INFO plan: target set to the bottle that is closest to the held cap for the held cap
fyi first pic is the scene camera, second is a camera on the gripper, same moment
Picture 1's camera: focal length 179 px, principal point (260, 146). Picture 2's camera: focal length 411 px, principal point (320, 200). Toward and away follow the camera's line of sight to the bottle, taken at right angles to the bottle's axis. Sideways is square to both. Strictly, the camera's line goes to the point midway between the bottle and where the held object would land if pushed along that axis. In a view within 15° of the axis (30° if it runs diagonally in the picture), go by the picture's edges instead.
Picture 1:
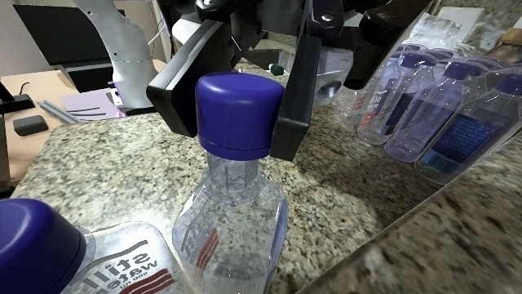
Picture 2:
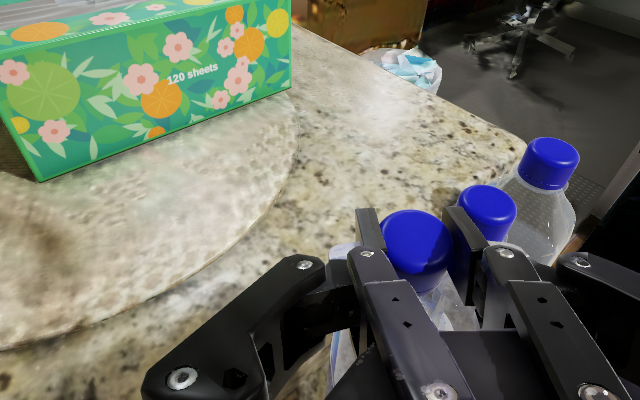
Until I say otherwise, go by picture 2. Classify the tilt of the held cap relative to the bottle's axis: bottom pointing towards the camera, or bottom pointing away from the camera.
Away
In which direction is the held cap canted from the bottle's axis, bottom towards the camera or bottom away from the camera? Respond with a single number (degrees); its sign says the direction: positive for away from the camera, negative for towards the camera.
7
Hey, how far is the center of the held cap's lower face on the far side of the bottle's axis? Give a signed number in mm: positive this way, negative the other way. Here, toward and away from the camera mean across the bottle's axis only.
4
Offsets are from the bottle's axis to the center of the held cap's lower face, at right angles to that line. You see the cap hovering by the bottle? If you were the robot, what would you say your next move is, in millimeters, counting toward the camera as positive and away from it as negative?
+4 mm
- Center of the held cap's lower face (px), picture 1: (239, 137)
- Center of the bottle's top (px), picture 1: (232, 148)
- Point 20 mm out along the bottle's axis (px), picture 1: (231, 106)
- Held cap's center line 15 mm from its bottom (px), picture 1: (242, 97)
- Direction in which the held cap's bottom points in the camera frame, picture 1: [-0.13, 0.84, 0.53]
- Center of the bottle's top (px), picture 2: (417, 295)
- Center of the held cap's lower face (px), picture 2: (406, 264)
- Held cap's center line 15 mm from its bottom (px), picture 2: (413, 244)
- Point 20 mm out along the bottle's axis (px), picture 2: (427, 265)
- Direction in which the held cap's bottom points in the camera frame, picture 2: [0.00, 0.64, 0.77]
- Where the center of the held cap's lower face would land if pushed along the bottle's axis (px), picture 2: (401, 281)
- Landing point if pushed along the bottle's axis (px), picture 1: (239, 160)
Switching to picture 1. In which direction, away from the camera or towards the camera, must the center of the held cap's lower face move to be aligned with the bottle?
Away
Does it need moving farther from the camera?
Yes.
